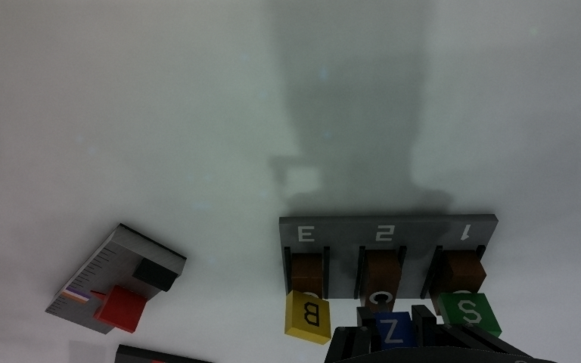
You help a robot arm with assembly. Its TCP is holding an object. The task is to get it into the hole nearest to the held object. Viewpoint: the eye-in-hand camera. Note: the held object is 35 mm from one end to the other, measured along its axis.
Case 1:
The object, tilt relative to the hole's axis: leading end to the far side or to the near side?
Far side

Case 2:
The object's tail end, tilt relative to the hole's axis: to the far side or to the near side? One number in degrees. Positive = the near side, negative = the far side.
4.3

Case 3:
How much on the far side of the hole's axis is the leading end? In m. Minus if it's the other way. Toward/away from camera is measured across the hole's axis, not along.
0.0021

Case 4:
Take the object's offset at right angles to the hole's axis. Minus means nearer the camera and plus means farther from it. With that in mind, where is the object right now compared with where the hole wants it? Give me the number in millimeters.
+2.1 mm

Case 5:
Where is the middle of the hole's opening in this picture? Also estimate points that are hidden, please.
(380, 297)

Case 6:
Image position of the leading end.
(381, 300)

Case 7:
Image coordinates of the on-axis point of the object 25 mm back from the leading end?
(391, 338)

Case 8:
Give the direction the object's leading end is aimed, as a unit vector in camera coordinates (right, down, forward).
[0.00, -0.56, 0.83]

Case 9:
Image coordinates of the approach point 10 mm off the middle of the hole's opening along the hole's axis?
(383, 313)

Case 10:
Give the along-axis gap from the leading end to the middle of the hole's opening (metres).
0.0006 m

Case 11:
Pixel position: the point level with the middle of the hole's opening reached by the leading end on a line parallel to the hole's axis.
(381, 299)

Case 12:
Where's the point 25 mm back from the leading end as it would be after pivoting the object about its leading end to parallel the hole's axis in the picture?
(389, 340)
